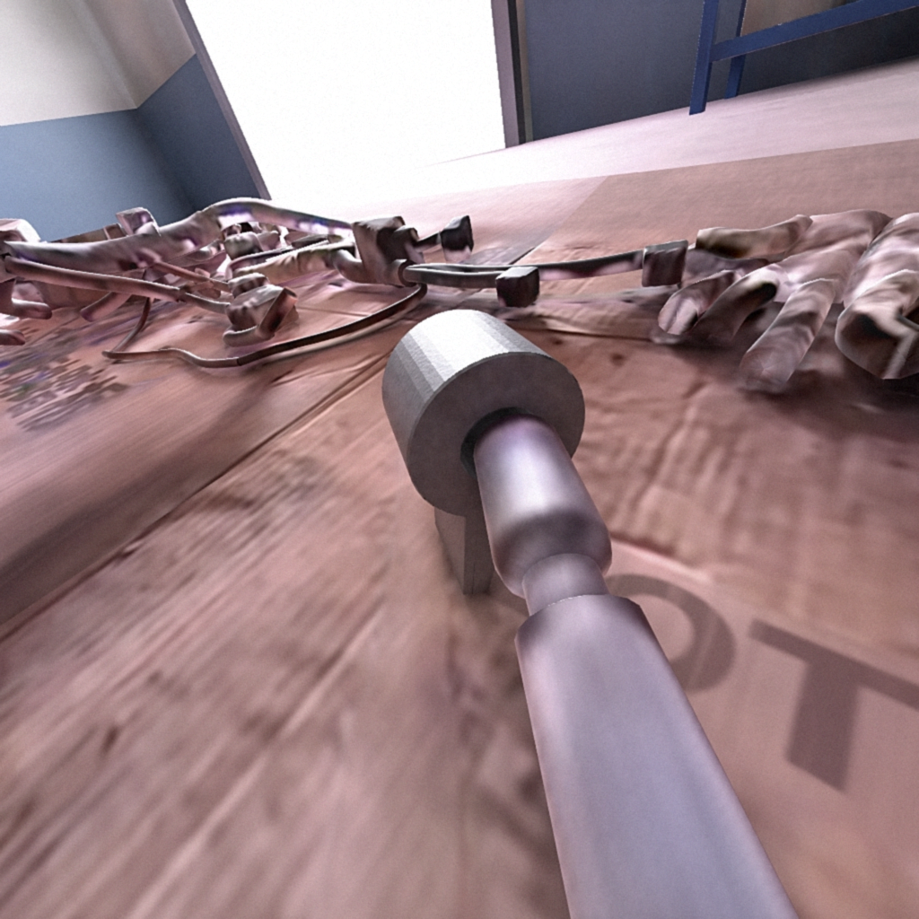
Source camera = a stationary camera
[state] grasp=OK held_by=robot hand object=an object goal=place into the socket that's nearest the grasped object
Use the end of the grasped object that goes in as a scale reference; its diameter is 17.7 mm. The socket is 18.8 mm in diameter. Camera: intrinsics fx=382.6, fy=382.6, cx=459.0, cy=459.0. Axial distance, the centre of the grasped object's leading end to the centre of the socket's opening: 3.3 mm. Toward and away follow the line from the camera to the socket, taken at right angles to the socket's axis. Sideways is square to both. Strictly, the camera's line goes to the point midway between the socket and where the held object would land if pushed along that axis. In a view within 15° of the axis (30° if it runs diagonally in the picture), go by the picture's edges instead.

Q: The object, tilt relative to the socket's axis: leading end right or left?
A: right

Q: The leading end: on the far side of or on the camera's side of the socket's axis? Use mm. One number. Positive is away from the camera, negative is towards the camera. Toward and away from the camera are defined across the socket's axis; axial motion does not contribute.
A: -0.1

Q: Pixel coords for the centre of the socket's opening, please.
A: (502, 446)

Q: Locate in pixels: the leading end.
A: (515, 448)

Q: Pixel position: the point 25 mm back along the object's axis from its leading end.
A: (547, 541)

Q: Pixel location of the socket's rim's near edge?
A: (479, 418)

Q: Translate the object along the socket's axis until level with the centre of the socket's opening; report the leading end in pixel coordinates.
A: (509, 440)
